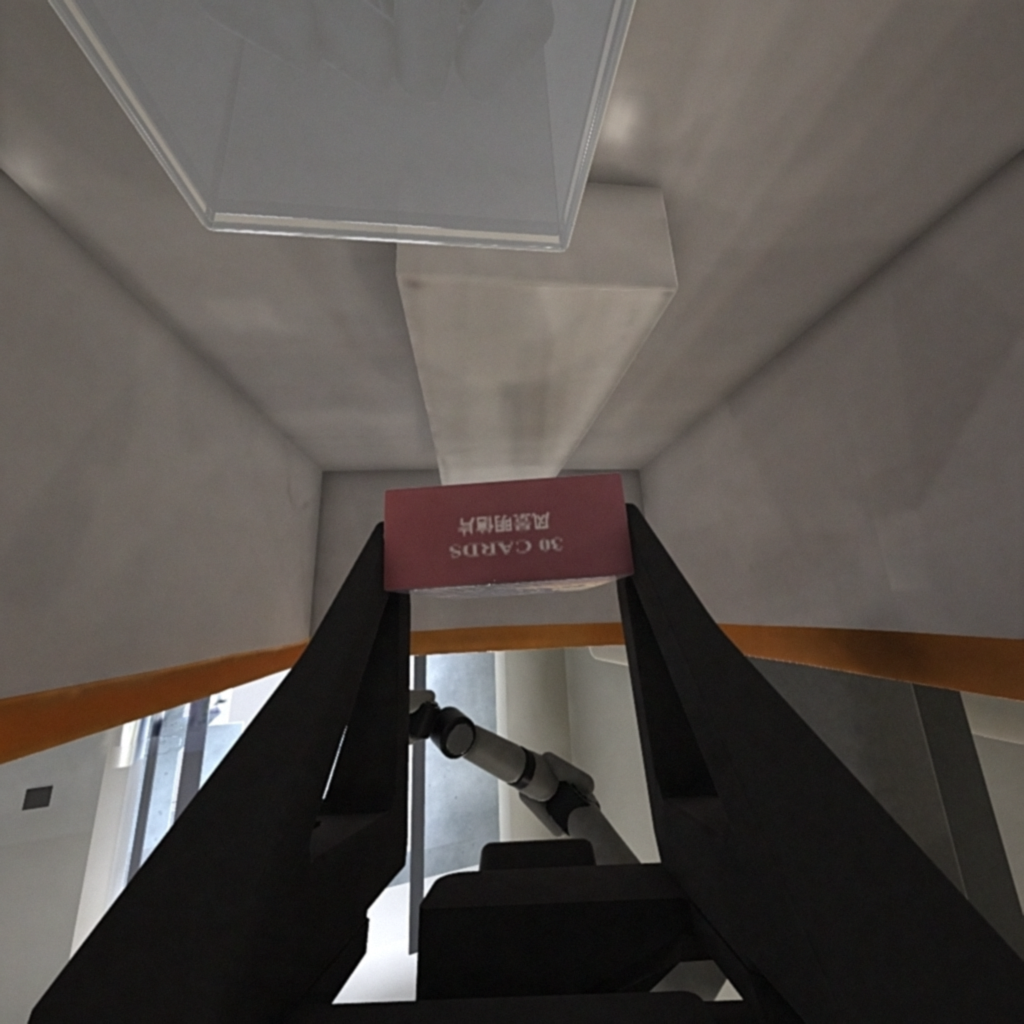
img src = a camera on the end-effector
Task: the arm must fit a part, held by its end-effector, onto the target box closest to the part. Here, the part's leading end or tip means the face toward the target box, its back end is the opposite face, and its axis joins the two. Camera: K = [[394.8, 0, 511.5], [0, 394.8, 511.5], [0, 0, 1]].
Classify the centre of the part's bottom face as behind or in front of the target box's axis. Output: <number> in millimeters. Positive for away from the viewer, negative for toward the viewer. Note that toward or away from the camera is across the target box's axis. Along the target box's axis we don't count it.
-9.7

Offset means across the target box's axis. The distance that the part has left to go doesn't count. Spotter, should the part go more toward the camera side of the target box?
No

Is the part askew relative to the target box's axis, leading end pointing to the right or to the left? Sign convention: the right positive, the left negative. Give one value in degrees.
-1

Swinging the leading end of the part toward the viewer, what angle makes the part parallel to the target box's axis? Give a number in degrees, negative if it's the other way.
0

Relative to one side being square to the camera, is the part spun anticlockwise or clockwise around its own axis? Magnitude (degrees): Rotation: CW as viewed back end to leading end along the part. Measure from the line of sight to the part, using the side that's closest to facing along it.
Anticlockwise, 2°

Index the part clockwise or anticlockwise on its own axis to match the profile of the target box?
Clockwise

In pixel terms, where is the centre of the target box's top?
(508, 441)

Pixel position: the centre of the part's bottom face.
(509, 518)

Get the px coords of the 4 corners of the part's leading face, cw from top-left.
(383, 486), (621, 469), (576, 535), (451, 544)

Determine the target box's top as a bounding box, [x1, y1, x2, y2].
[392, 272, 684, 497]

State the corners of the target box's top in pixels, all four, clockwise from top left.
(392, 272), (684, 287), (545, 496), (444, 497)

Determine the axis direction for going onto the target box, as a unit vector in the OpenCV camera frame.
[-0.04, -0.97, 0.24]

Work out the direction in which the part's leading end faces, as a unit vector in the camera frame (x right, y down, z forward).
[-0.06, -0.97, 0.24]

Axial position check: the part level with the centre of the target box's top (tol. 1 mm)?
No

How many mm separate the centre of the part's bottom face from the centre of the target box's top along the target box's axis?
31.4 mm

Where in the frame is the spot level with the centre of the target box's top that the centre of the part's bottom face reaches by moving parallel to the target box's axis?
(506, 430)
